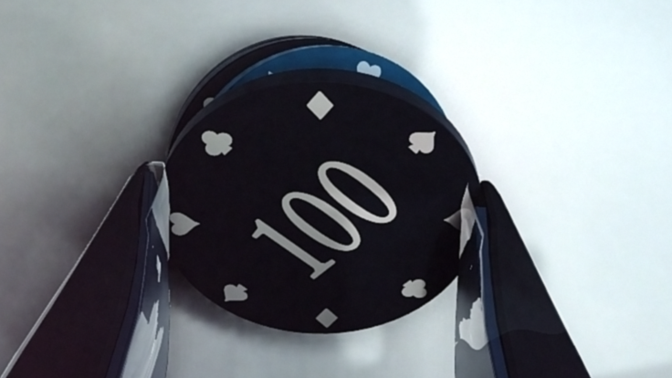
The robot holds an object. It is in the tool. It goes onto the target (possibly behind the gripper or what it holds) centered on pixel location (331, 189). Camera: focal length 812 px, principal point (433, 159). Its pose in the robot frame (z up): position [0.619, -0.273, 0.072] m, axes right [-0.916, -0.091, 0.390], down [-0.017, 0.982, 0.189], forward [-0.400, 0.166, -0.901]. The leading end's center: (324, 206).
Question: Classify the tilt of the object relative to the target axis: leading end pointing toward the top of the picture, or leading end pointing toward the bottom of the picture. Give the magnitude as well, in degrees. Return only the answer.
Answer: up, 23°
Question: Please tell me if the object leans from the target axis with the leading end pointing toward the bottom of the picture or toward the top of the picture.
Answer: up
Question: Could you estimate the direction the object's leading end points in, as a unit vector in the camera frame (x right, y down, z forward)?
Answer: [-0.09, -0.57, 0.82]
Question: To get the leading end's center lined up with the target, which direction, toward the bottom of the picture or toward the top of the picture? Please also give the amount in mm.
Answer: down, 0.4 mm
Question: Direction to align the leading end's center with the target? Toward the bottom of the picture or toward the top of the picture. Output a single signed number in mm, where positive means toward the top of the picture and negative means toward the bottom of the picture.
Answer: -0.4
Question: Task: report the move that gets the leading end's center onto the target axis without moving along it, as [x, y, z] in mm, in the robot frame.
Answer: [-3.6, 0.1, 0.0]
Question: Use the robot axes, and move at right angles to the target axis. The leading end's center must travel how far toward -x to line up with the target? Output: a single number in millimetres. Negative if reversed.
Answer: 3.6
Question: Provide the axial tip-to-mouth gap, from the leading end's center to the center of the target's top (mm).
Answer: 9.5 mm
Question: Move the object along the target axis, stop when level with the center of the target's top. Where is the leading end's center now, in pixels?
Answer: (305, 189)
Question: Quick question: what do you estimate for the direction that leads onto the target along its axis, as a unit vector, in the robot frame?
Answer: [0.00, 0.00, -1.00]
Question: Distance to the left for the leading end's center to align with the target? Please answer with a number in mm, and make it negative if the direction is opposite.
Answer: -3.6
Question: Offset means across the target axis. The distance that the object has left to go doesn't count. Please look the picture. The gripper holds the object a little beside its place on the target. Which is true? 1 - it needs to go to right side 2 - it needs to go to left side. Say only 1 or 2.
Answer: 1
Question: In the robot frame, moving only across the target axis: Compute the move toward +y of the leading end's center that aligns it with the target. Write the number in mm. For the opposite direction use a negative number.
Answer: 0.1
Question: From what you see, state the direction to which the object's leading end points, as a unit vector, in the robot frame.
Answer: [-0.24, -0.42, -0.88]
